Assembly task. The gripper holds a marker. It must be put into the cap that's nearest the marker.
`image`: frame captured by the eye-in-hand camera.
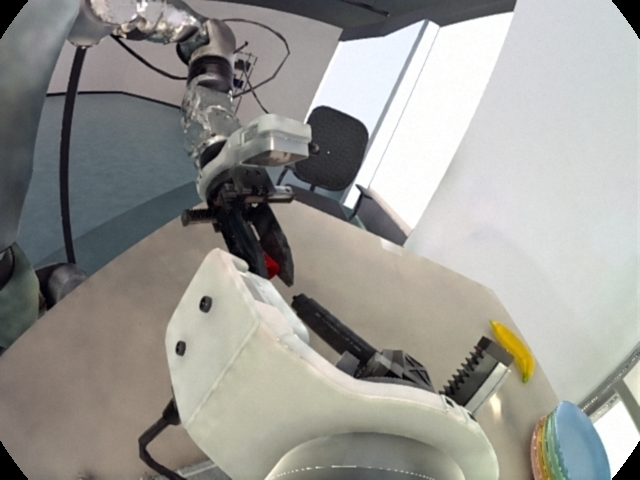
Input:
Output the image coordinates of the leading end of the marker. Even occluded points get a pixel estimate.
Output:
(293, 296)

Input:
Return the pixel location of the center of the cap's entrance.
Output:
(269, 272)

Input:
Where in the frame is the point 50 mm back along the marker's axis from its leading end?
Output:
(344, 340)

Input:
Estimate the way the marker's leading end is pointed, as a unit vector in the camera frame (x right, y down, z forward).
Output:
[-0.72, -0.52, 0.46]

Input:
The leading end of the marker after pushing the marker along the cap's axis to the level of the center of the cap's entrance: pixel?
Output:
(270, 271)
